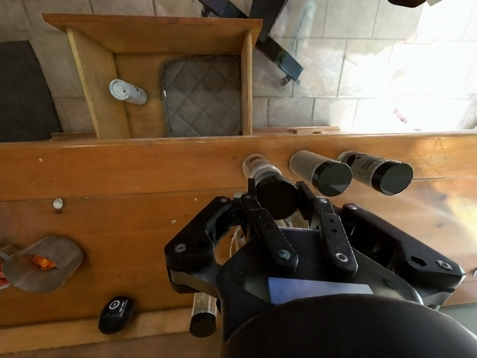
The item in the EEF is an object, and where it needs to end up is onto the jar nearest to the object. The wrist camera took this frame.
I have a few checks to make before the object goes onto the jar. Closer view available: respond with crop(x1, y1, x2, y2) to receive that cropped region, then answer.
crop(220, 130, 320, 230)
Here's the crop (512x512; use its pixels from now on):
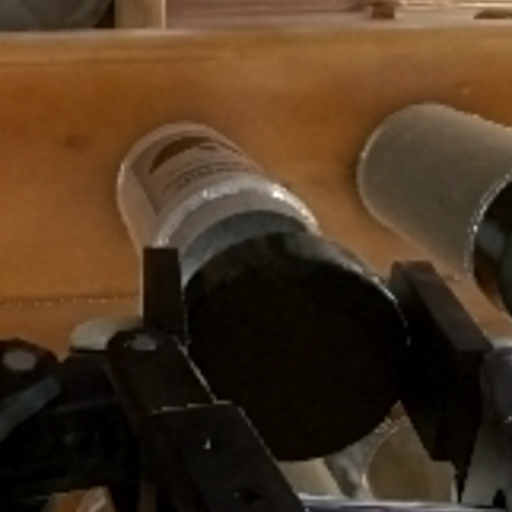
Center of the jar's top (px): x=252, y=288
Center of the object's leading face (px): x=280, y=334
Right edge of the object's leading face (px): x=393, y=337
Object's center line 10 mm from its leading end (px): x=288, y=360
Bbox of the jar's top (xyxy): [166, 204, 337, 366]
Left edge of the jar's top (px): x=166, y=291
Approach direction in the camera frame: [-0.09, -0.34, 0.94]
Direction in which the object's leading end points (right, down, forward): [0.05, -0.40, 0.91]
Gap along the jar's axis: 27 mm
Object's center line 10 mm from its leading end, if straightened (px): x=296, y=357
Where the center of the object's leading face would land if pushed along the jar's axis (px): x=244, y=282
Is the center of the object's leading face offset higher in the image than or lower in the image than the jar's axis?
Higher
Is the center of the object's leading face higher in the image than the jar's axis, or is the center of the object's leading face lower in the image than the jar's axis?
Higher
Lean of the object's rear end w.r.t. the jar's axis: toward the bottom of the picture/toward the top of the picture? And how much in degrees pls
4 deg down
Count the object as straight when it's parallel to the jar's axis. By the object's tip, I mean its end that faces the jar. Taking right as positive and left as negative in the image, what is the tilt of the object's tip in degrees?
8°
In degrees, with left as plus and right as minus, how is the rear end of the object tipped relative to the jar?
+8°
